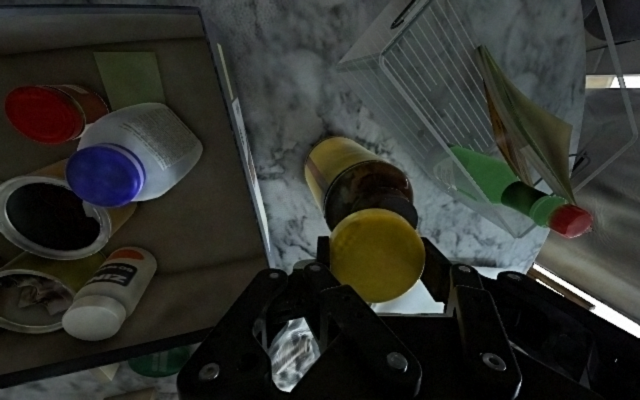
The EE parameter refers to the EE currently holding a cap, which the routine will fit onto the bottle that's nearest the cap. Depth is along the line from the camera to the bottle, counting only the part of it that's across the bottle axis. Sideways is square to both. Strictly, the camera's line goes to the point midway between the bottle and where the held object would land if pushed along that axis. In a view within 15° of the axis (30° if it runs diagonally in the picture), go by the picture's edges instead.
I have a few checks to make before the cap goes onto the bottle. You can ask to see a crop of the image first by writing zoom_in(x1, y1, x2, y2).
zoom_in(230, 140, 450, 360)
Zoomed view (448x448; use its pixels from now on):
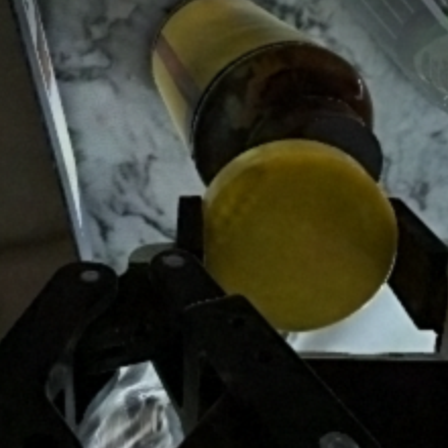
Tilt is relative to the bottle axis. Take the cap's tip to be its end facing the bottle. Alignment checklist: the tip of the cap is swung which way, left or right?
right
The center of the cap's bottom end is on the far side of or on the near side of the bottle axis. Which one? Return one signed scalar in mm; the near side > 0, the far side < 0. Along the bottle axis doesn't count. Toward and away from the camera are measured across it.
+19
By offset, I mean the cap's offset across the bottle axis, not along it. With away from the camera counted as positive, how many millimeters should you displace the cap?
19 mm
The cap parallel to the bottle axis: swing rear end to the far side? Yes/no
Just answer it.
Yes
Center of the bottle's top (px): (322, 178)
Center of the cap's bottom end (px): (288, 226)
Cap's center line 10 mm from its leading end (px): (294, 242)
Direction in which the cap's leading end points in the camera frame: [0.03, -0.28, 0.96]
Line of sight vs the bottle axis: 41 degrees
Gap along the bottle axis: 31 mm
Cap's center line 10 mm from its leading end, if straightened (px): (302, 246)
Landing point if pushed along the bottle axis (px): (255, 176)
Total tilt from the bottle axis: 16 degrees
